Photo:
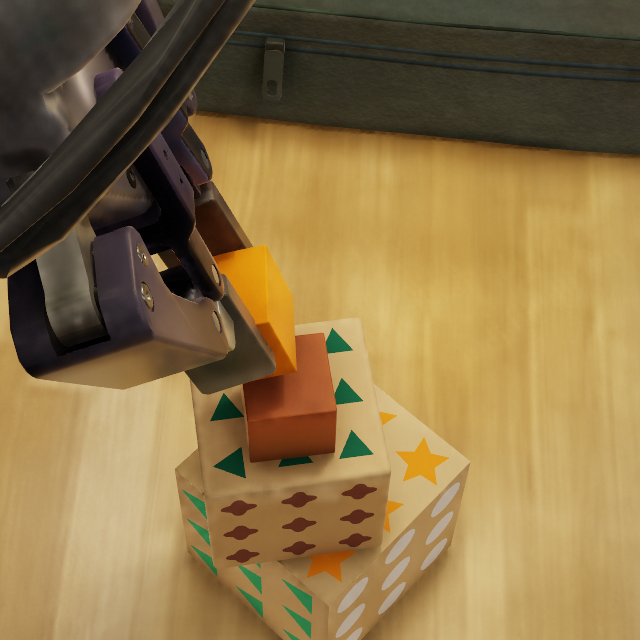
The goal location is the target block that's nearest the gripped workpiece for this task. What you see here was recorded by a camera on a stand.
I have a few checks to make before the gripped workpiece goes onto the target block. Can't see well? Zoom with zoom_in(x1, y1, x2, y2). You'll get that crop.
zoom_in(110, 200, 400, 490)
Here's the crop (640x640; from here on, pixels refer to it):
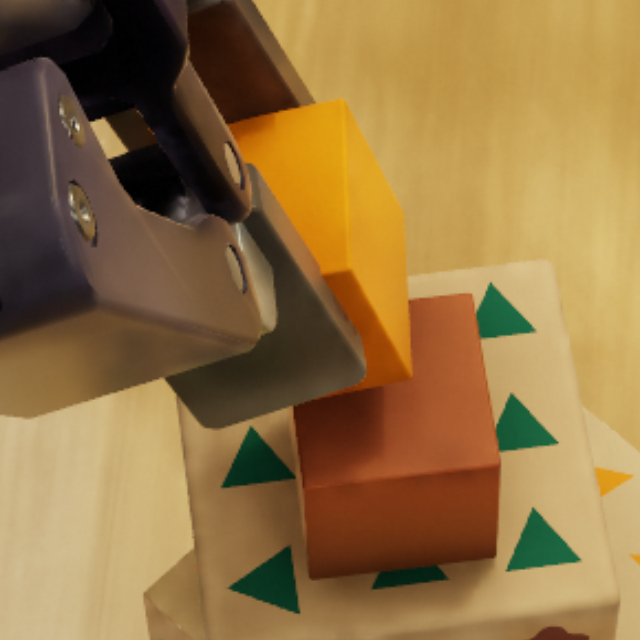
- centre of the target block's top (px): (389, 387)
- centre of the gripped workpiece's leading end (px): (312, 314)
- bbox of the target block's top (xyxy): [279, 289, 503, 489]
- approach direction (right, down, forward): [-0.02, 0.53, 0.85]
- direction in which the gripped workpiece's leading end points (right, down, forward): [0.27, 0.54, 0.80]
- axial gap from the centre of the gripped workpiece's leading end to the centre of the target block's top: 4.9 mm
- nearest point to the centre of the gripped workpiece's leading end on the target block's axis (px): (389, 367)
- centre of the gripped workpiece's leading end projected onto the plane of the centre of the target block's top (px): (312, 335)
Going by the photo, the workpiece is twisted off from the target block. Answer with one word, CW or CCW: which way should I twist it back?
CCW
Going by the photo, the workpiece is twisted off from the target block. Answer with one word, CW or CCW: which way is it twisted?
CW
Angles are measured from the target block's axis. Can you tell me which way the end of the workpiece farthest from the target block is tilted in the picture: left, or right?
Left
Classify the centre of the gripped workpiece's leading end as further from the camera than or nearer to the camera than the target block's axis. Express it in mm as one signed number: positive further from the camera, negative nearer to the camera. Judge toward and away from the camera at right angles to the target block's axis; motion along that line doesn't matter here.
+8.0
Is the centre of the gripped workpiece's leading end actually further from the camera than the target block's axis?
yes
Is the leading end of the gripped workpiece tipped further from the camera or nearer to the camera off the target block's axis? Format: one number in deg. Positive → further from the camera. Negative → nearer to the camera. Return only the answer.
-2.5
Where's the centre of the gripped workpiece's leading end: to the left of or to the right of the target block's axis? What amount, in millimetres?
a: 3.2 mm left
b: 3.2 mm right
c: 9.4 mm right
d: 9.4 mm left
d
